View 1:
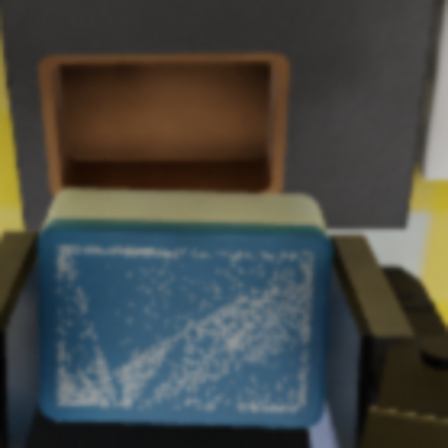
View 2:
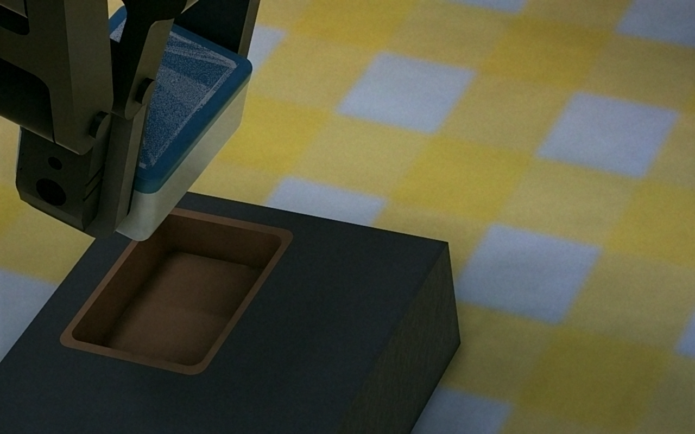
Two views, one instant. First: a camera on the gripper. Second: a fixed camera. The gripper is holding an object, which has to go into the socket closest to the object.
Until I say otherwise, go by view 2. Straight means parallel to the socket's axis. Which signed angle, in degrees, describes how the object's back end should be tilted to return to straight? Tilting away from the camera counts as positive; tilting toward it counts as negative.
+11°
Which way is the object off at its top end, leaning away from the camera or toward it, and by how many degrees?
Toward the camera, 11°
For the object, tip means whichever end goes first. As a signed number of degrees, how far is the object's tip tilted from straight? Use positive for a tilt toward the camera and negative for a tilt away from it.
-11°
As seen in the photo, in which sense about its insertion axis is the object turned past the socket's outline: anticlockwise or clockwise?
clockwise
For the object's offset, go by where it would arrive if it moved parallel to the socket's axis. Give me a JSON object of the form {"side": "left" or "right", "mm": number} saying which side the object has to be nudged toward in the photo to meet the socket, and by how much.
{"side": "right", "mm": 3.6}
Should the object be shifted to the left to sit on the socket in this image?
No
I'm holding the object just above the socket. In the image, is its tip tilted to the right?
No
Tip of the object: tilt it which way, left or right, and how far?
15° to the right
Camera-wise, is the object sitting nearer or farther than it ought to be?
nearer
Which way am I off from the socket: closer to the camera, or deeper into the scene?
Closer to the camera.
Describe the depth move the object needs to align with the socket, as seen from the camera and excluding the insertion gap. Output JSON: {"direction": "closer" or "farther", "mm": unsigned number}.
{"direction": "farther", "mm": 1.7}
